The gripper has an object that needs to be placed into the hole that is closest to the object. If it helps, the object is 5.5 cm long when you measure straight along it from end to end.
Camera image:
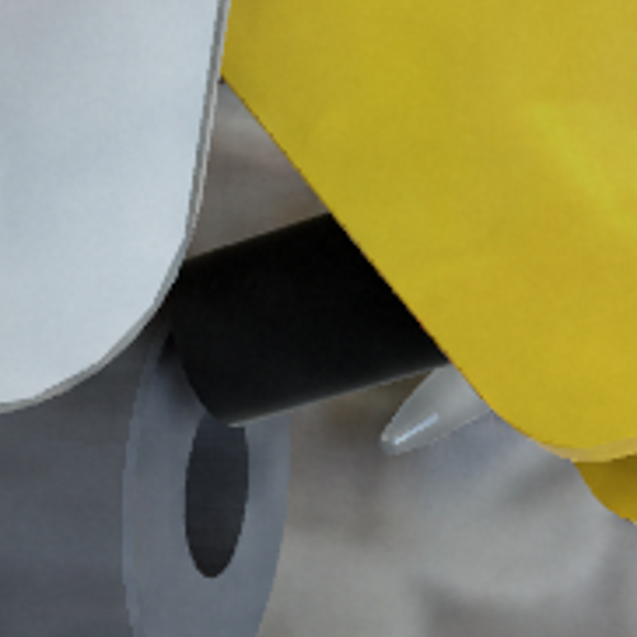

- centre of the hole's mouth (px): (218, 488)
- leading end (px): (215, 341)
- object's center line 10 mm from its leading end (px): (365, 295)
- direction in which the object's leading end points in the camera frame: [-0.81, 0.21, 0.54]
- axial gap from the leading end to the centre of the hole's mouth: 2.2 mm
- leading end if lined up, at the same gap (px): (250, 491)
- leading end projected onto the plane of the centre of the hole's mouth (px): (182, 340)
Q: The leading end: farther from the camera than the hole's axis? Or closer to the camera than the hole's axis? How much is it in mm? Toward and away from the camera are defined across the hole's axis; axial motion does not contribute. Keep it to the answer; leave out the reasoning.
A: 7.9 mm closer
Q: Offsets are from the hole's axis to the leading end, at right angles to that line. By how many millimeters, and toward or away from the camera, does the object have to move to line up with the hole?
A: 7.9 mm away from the camera.
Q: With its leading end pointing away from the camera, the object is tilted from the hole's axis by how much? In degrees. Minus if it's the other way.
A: +6
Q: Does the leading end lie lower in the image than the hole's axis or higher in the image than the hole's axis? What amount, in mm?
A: 9.2 mm higher
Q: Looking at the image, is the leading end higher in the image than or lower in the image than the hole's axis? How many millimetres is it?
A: 9.2 mm higher
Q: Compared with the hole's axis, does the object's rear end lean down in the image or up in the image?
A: up
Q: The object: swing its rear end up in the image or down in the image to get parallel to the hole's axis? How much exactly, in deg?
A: 17° down
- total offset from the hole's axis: 12.2 mm
